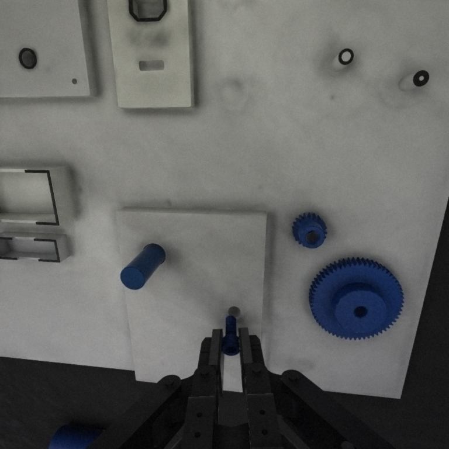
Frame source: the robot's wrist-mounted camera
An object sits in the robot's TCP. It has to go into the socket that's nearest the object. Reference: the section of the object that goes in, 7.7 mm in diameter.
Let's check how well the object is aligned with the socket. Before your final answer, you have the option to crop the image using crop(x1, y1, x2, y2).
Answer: crop(180, 280, 280, 380)
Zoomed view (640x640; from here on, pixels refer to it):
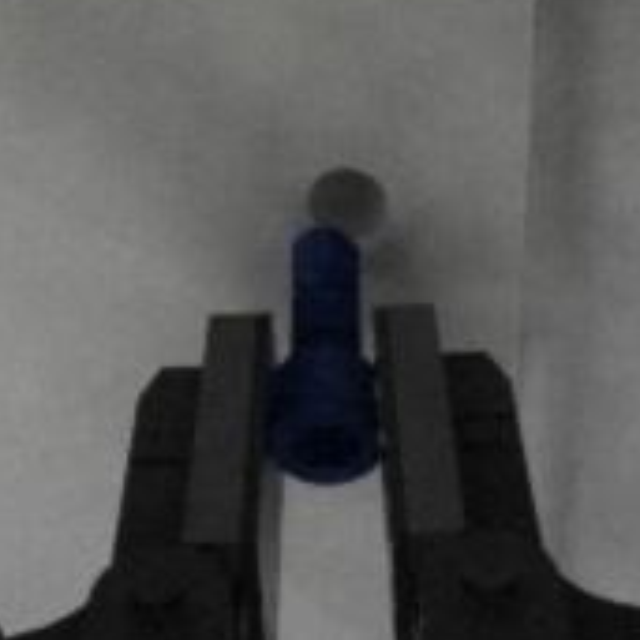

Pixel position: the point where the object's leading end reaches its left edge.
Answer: (291, 246)

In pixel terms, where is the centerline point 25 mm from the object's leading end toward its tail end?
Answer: (326, 435)

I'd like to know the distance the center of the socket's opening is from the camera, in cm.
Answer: 22.0 cm

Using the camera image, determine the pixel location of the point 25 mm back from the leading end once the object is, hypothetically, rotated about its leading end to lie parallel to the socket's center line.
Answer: (298, 400)

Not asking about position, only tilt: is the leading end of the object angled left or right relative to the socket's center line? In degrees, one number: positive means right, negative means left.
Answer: -8

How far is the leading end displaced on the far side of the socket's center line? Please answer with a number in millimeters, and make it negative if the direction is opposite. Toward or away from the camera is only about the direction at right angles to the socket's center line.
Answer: 5.6

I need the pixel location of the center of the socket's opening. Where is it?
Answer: (347, 204)

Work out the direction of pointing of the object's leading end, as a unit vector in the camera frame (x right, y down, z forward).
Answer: [0.02, -0.47, 0.88]

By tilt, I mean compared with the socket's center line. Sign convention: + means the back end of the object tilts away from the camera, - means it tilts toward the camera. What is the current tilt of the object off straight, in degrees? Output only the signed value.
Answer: +9

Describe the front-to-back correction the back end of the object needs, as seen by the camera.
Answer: Leaning toward the camera

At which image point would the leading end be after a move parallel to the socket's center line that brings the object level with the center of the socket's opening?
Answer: (326, 243)

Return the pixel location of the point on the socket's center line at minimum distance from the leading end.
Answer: (346, 211)

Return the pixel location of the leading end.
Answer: (325, 250)

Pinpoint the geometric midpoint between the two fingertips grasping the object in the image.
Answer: (326, 426)

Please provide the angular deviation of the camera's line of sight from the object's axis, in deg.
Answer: 46°
